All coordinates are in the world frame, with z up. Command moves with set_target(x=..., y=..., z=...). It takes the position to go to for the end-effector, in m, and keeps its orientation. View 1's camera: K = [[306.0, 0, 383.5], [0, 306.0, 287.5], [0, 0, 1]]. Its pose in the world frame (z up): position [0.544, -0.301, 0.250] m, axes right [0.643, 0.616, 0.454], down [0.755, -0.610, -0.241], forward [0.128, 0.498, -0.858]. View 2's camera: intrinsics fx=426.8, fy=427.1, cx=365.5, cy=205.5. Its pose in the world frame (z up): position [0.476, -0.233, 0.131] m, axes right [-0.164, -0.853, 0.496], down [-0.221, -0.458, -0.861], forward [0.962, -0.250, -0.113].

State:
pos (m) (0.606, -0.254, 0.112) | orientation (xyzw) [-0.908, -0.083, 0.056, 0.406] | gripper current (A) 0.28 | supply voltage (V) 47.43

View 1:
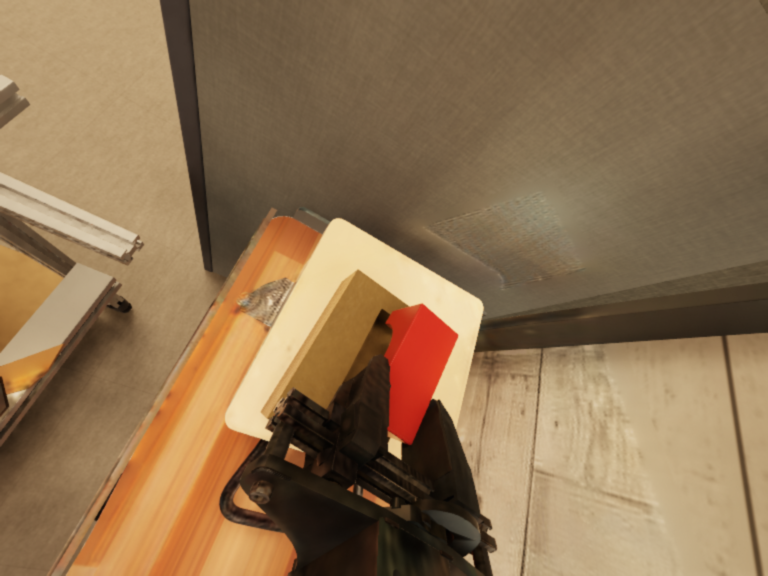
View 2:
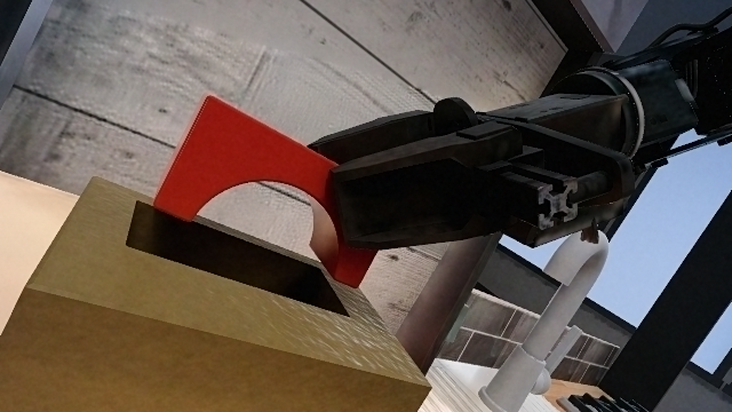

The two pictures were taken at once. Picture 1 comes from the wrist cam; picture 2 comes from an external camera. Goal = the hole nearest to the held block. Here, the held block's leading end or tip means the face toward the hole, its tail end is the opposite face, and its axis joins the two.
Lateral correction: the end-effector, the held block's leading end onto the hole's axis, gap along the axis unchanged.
set_target(x=0.606, y=-0.254, z=0.112)
